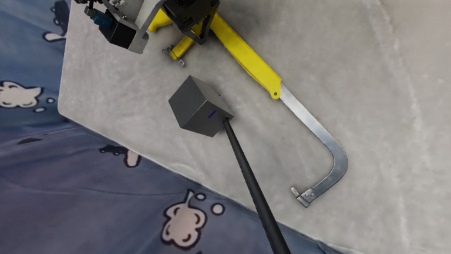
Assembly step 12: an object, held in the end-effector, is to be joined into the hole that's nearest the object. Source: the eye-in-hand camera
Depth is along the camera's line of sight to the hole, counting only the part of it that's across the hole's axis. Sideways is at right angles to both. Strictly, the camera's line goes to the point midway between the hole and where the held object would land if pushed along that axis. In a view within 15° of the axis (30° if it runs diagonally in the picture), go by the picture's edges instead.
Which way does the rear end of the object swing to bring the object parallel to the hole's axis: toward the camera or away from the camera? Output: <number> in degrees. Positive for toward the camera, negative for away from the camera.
-27
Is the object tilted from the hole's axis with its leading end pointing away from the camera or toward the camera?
Away
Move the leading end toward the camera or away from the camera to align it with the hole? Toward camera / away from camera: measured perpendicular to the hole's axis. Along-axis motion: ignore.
Away
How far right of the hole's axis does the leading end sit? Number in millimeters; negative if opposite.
0
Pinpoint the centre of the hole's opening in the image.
(225,120)
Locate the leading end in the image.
(224,118)
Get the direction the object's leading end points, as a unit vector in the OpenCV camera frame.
[-0.20, -0.49, 0.85]
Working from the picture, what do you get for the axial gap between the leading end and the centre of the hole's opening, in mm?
1
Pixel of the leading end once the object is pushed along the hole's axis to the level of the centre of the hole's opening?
(223,118)
